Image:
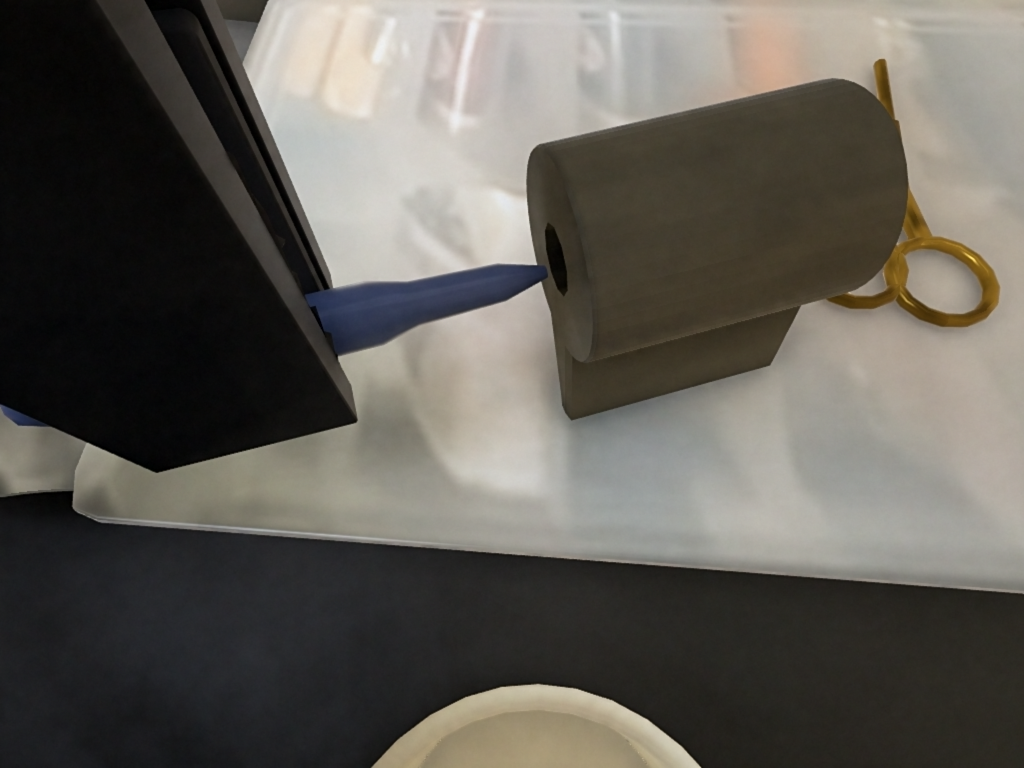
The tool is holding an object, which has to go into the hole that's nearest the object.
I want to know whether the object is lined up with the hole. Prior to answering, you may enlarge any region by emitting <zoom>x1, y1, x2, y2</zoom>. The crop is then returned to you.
<zoom>270, 130, 610, 470</zoom>
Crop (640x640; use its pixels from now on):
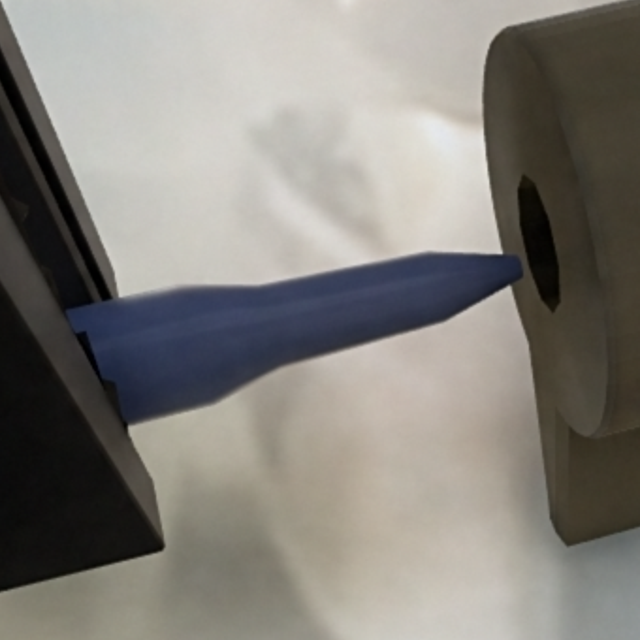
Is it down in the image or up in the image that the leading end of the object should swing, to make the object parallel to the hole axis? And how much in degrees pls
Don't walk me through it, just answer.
0°
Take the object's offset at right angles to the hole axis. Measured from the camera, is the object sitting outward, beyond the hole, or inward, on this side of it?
Inward
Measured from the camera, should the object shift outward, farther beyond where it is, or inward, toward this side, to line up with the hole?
Outward
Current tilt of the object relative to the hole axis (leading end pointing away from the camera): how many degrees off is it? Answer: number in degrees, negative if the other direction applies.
2
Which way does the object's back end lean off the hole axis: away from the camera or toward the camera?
toward
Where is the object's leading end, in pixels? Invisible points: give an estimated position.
x=519, y=266
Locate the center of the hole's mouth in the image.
x=538, y=244
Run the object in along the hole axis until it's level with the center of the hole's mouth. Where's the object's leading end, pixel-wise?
x=555, y=257
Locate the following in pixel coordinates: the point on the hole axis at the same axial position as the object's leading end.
x=504, y=253
